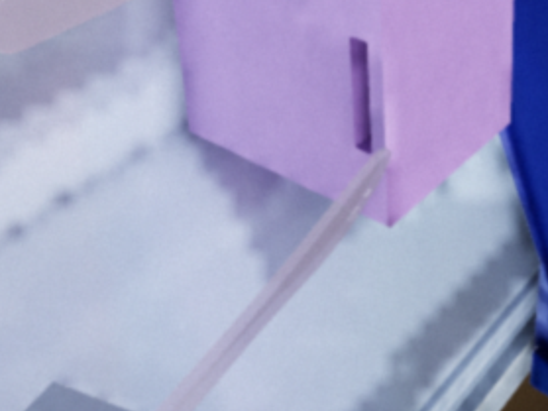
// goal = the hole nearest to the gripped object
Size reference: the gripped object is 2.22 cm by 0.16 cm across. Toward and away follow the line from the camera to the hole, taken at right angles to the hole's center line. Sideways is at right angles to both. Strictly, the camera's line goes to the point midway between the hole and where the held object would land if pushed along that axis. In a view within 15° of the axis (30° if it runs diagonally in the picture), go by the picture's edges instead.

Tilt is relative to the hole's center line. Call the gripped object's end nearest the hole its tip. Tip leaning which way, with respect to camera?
Away from the camera.
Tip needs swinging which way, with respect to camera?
Toward the camera.
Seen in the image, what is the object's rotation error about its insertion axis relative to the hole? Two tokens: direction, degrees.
clockwise 22
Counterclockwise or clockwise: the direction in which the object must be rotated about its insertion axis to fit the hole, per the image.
counterclockwise
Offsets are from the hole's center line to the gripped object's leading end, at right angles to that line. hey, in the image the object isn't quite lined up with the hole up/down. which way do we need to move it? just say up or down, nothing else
up
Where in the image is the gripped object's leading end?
[380, 171]
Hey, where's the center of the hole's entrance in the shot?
[360, 96]
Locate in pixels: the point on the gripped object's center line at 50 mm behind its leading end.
[254, 318]
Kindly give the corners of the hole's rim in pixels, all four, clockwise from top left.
[349, 35], [367, 41], [371, 154], [354, 147]
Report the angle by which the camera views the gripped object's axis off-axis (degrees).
35°
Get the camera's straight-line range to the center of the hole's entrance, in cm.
18.3 cm
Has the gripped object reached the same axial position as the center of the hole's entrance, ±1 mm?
Yes
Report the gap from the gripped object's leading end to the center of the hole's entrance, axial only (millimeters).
0.5 mm
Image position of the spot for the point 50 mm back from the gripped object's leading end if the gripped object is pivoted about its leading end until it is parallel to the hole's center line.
[189, 324]
